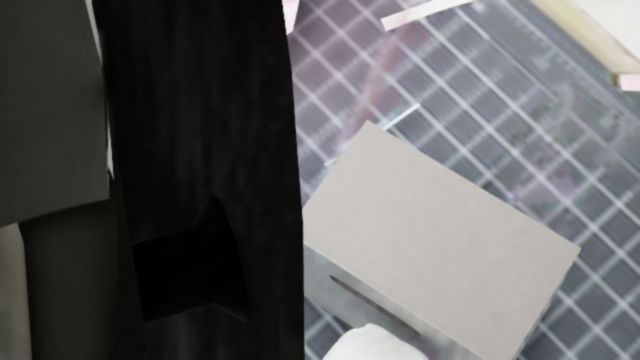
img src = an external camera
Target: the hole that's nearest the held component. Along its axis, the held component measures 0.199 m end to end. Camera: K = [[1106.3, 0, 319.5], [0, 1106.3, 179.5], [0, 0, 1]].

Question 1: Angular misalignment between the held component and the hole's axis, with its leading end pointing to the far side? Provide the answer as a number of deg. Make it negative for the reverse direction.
15
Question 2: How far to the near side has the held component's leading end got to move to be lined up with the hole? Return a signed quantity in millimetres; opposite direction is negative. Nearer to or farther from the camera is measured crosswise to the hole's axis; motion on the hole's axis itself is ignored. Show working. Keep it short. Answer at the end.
Leading end at (400, 339), hole at (374, 305)
Gap along the axis ≈ 3.5 mm
Pushed straight in, it lands at (408, 327)
Its miss has a component of 1.1 px to the near side
Scale that way ≈ 0.93 px/mm
Offset = 1.1 / 0.93 = 1.2 mm
Final answer: -1.2
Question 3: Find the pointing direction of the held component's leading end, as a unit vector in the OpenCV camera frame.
[0.54, -0.67, 0.51]
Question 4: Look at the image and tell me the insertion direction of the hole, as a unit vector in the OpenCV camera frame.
[0.57, -0.78, 0.28]
